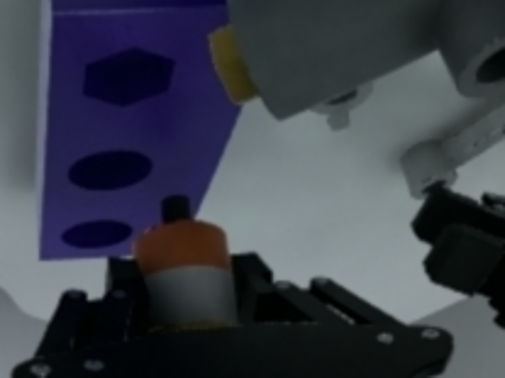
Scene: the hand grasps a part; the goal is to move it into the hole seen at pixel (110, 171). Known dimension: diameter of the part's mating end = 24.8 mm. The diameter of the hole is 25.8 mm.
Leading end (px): (175, 200)
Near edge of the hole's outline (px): (105, 150)
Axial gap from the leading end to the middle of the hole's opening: 11.8 mm
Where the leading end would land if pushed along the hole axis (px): (169, 167)
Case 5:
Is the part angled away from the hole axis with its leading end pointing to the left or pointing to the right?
Right
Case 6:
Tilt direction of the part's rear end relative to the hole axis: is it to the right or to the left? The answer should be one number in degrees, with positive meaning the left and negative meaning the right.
3
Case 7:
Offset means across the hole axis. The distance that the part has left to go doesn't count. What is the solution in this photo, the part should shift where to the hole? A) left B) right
A
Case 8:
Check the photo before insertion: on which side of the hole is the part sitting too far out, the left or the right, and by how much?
The right, 17.8 mm
